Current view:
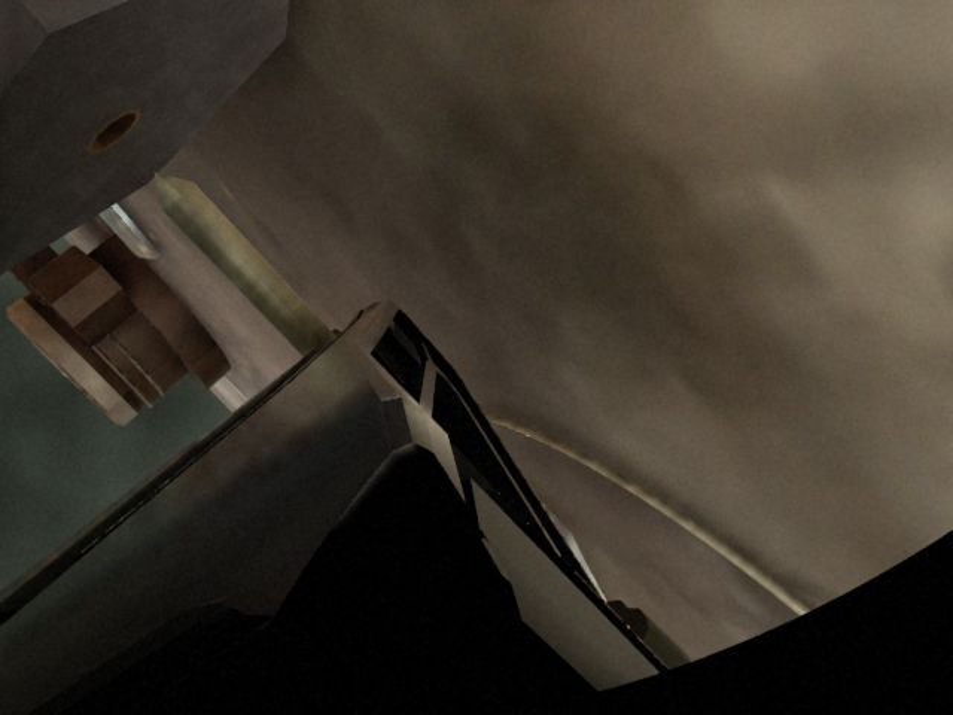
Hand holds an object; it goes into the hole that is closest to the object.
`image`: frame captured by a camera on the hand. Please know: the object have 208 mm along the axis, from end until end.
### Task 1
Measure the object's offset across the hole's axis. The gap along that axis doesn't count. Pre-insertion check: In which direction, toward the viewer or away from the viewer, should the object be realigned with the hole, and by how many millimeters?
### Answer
Toward the viewer, 6.0 mm

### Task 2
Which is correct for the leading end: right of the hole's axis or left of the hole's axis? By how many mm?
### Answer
Right, 0.2 mm

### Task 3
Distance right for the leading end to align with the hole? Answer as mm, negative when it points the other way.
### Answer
-0.2

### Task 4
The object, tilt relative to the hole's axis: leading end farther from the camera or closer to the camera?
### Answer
Closer

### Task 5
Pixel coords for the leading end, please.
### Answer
(154, 171)

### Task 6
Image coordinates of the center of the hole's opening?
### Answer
(114, 131)

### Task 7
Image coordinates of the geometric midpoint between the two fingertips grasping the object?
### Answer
(378, 366)

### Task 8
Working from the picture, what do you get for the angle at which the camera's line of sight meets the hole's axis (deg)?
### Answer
74.3°

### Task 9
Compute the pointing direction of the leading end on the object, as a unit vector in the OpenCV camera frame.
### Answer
[-0.58, -0.69, -0.42]

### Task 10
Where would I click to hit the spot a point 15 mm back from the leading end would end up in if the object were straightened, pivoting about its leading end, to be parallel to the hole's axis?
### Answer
(267, 292)

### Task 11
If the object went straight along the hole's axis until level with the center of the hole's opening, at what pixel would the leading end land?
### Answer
(129, 144)
